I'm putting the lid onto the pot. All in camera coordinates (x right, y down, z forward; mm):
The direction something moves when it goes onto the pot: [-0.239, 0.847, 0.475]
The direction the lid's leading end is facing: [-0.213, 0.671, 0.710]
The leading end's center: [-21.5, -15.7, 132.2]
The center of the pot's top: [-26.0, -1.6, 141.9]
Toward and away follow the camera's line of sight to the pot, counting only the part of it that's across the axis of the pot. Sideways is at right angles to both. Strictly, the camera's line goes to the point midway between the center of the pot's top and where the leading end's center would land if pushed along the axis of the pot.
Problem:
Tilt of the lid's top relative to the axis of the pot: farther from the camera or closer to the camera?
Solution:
closer
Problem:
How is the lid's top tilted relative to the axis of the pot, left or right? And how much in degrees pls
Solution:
left, 2°
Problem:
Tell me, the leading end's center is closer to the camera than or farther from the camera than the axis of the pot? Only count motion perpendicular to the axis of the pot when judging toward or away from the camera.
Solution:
closer
